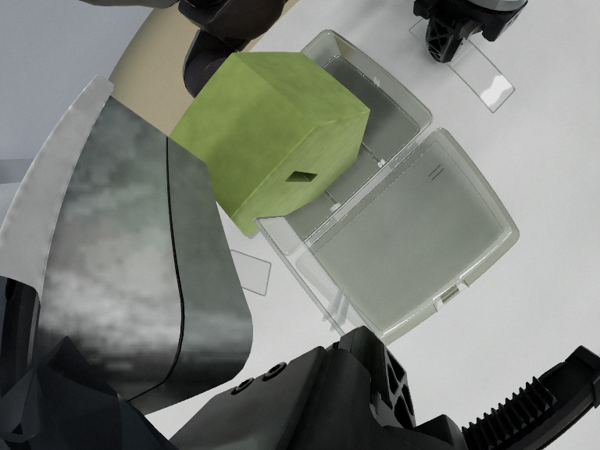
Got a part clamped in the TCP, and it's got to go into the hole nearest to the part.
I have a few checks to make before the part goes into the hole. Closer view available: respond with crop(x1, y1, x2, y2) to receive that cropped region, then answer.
crop(140, 90, 420, 370)
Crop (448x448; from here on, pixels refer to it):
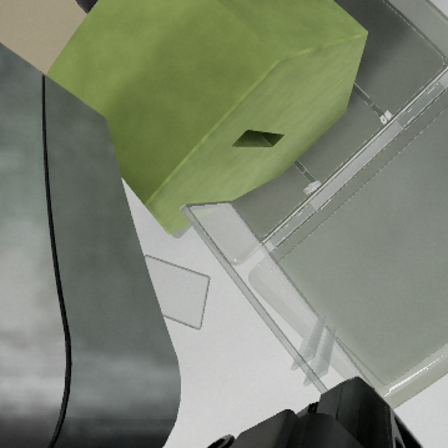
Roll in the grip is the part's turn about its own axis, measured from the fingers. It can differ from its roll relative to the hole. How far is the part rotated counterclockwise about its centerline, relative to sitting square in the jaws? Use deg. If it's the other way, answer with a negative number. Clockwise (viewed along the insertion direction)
1
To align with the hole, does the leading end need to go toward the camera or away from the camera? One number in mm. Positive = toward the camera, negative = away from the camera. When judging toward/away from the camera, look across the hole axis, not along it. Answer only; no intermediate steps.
-14.9
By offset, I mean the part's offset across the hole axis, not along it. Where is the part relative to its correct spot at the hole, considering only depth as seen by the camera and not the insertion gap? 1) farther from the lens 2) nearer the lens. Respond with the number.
2
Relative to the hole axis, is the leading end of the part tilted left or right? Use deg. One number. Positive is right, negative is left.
4
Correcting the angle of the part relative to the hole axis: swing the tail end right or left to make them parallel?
right
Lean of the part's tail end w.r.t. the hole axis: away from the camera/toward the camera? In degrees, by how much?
1° toward
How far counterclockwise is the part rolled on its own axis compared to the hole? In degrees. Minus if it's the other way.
-6
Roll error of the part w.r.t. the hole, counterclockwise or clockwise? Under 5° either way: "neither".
clockwise
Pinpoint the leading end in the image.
[208, 203]
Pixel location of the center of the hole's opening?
[261, 139]
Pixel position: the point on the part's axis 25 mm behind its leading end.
[258, 269]
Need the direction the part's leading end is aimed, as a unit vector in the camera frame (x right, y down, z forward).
[-0.60, -0.79, 0.11]
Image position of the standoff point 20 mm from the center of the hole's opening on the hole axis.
[301, 182]
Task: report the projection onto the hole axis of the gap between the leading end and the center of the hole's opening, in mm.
7.2
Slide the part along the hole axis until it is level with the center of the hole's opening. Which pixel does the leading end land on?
[193, 186]
